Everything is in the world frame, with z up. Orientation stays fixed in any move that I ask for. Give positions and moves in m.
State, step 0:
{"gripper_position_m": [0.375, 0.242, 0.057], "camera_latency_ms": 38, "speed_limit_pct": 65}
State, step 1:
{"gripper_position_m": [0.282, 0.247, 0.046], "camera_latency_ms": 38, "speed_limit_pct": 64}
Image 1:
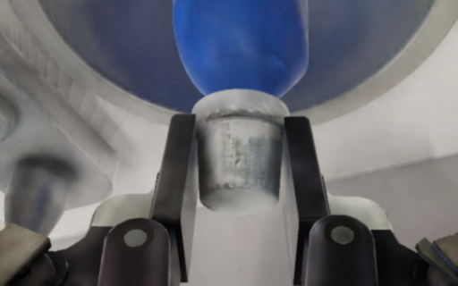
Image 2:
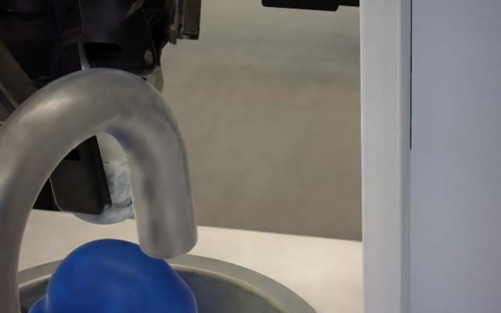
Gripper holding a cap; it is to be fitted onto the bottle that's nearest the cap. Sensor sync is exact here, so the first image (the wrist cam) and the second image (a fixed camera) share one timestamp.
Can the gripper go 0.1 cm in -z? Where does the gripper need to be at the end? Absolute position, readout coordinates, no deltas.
[0.282, 0.247, 0.045]
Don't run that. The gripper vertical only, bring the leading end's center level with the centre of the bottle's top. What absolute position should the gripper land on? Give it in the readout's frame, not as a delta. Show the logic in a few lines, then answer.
Now at [0.282, 0.247, 0.046]
Move by [0.000, 0.000, -0.017]
x: 0.282 + 0.000 = 0.282
y: 0.247 + 0.000 = 0.247
z: 0.046 - 0.017 = 0.029
Answer: [0.282, 0.247, 0.029]
